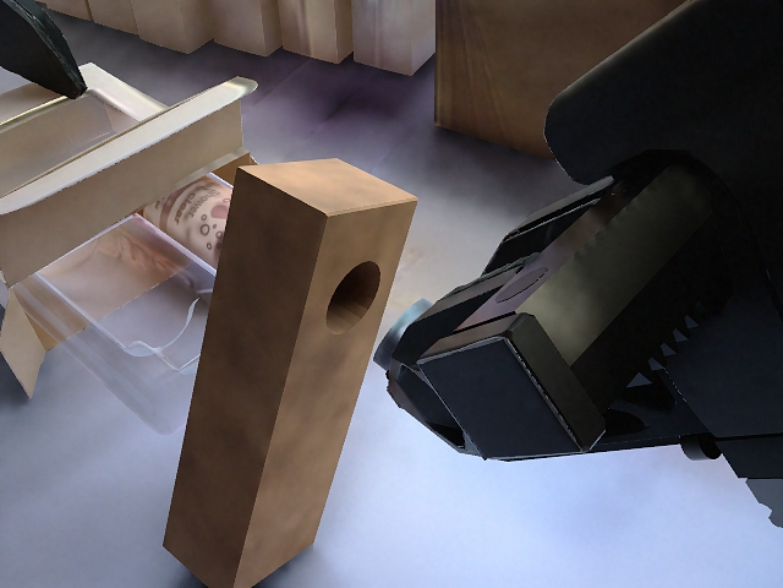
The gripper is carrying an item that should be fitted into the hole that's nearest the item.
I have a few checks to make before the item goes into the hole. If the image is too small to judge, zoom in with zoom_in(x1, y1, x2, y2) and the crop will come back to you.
zoom_in(280, 210, 450, 380)
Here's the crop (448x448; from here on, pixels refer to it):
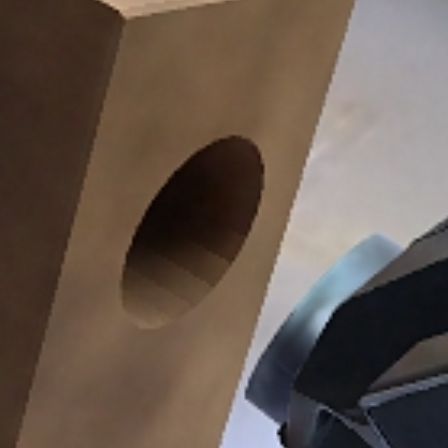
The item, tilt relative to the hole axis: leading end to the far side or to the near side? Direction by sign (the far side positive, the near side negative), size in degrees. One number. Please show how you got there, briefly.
If it were straight, the item would be seen about 66° from end-on
It's seen about 79° from end-on
Its rear end leans 79 - 66 = 13° to the far side, so its leading end points to the near side
Answer: -13
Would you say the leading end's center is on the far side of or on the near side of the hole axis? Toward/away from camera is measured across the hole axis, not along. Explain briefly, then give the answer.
Leading end at (315, 316), hole at (194, 233)
Gap along the axis ≈ 12.1 mm
Pushed straight in, it lands at (200, 248)
Its miss has a component of 12.5 px to the far side
Scale that way ≈ 5.73 px/mm
Offset = 12.5 / 5.73 = 2.2 mm
Answer: Far side
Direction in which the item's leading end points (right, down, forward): [-0.77, -0.60, 0.23]
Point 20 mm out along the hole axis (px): (390, 347)
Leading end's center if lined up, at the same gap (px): (310, 300)
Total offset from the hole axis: 2.4 mm
